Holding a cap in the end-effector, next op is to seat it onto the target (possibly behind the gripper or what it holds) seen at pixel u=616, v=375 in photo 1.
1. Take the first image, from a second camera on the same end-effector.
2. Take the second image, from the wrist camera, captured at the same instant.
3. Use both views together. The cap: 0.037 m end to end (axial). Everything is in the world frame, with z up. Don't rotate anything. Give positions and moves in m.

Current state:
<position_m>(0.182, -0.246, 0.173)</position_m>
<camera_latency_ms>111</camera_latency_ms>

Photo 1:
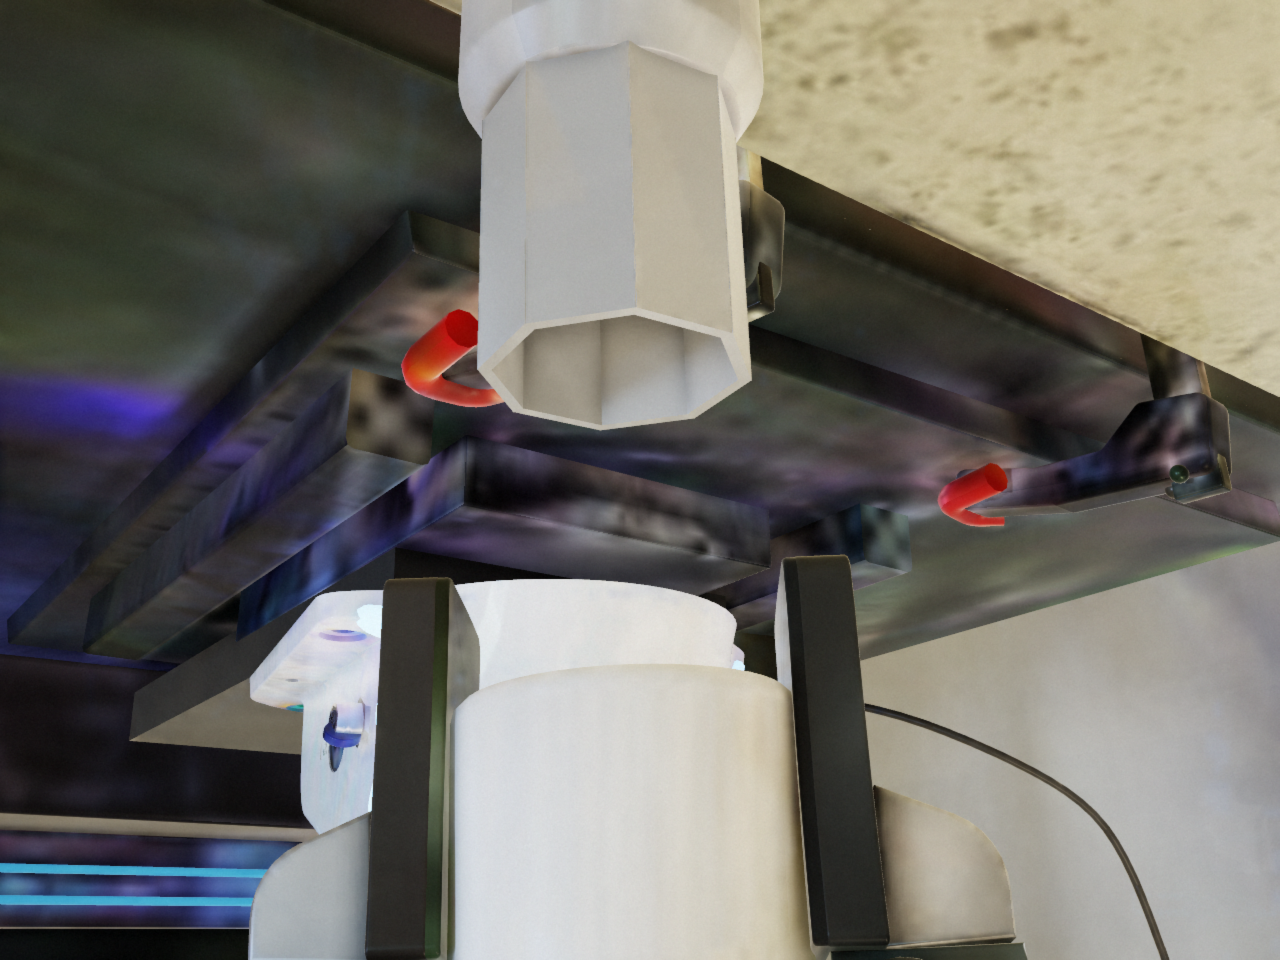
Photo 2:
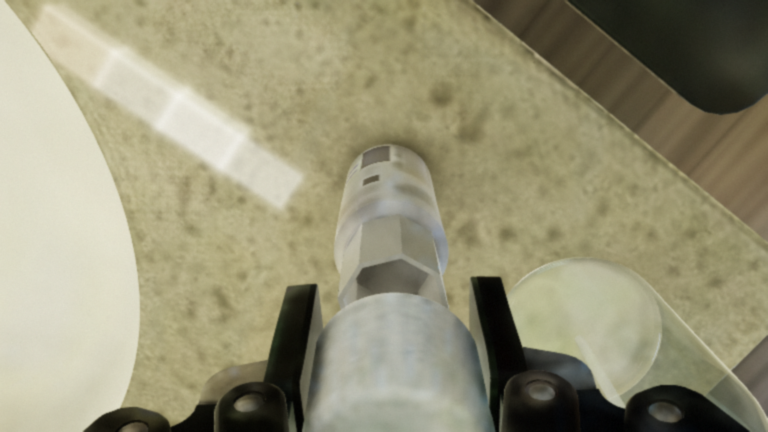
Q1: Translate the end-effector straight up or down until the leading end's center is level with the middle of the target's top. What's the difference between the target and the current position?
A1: (0.000, 0.000, -0.035)
